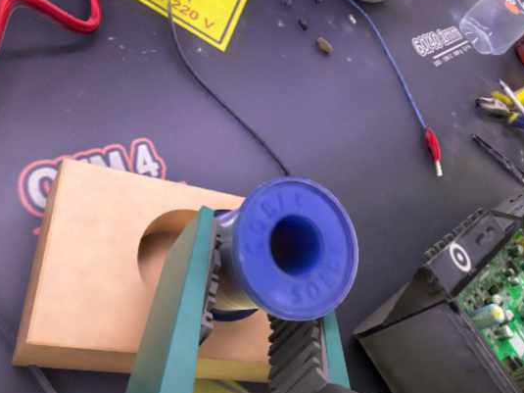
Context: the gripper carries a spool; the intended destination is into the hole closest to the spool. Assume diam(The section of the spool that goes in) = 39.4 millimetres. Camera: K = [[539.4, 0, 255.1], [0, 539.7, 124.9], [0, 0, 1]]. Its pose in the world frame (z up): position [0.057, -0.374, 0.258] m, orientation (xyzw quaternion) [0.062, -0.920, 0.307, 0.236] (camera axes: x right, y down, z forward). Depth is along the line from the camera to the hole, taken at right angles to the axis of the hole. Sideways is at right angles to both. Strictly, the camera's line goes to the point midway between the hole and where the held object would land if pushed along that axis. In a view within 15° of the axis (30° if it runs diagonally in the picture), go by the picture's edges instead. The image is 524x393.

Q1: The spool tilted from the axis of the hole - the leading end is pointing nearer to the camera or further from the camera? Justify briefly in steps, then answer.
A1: Leading end at [224, 264]
50 mm back along its center line: [294, 244]
If it were straight, that would be at [297, 204]
The difference has a component of 25.2 px nearer to the camera
At about 2.59 px/mm, that's 25.2 / 2.59 = 9.7 mm
Its rear end leans asin(9.7 / 50) = 11° that way, so its leading end points further from the camera
=> Further
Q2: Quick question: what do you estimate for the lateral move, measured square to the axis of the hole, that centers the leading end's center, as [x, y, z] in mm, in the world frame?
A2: [5.9, -6.9, 0.0]
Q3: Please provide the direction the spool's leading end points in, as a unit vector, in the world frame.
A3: [-0.03, -0.25, -0.97]
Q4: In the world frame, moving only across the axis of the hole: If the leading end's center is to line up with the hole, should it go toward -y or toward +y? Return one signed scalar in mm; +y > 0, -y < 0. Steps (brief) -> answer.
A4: Move toward the bottom of the picture ≈ -9.1 mm, along [-0.71, 0.70, 0.00]
Move further from the camera ≈ 0.8 mm, along [-0.70, -0.71, 0.00]
y: -9.1 × 0.7 + 0.8 × -0.71 = -6.9 mm
=> -6.9
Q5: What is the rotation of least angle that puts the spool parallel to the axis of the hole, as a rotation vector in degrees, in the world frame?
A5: [14, -2, 0]
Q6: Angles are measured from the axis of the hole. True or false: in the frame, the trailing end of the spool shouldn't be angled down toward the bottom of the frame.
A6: True
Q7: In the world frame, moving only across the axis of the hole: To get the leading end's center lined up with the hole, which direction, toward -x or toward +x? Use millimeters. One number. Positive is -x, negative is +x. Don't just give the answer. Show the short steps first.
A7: Move toward the bottom of the picture ≈ -9.1 mm, along [-0.71, 0.70, 0.00]
Move further from the camera ≈ 0.8 mm, along [-0.70, -0.71, 0.00]
x: -9.1 × -0.71 + 0.8 × -0.7 = 5.9 mm
=> -5.9
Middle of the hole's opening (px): [192, 260]
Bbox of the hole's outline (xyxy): [137, 209, 242, 317]
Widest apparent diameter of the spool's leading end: 111 px
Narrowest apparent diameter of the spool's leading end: 100 px
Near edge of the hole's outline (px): [150, 295]
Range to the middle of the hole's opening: 21.7 cm
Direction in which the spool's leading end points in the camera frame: [-0.44, 0.33, 0.84]
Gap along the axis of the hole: 17.0 mm
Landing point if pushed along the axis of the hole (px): [205, 280]
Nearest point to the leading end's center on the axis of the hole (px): [210, 244]
